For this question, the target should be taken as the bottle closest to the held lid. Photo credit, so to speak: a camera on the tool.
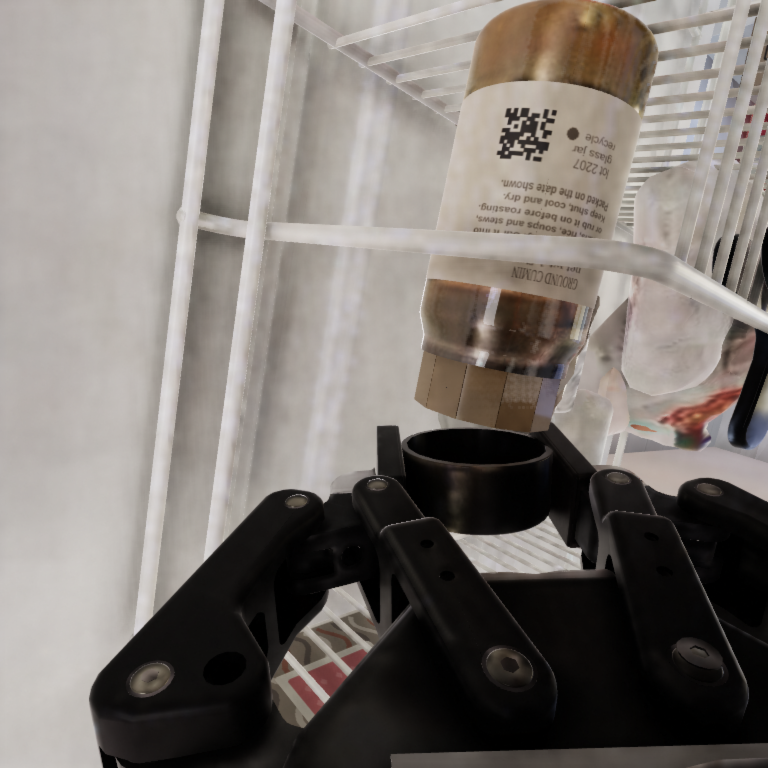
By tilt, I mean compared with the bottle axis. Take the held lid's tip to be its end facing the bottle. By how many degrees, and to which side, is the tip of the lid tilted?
11° to the left

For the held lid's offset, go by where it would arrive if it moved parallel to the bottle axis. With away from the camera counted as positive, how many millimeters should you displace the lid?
-2.6 mm

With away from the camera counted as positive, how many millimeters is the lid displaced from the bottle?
2.6 mm

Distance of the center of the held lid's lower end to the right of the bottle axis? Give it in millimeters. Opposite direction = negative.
0.4

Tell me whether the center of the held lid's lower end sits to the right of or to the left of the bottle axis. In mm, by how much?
right, 0.4 mm
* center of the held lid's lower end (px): (475, 444)
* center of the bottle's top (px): (480, 411)
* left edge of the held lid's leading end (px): (400, 440)
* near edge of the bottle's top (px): (477, 424)
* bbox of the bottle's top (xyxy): [415, 395, 548, 432]
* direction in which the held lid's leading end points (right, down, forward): [-0.01, -0.99, -0.15]
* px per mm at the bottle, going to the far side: 0.6
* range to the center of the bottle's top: 15.2 cm
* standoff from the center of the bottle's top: 10.2 mm
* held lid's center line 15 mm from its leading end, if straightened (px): (464, 491)
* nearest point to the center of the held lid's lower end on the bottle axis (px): (473, 445)
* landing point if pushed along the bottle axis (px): (482, 410)
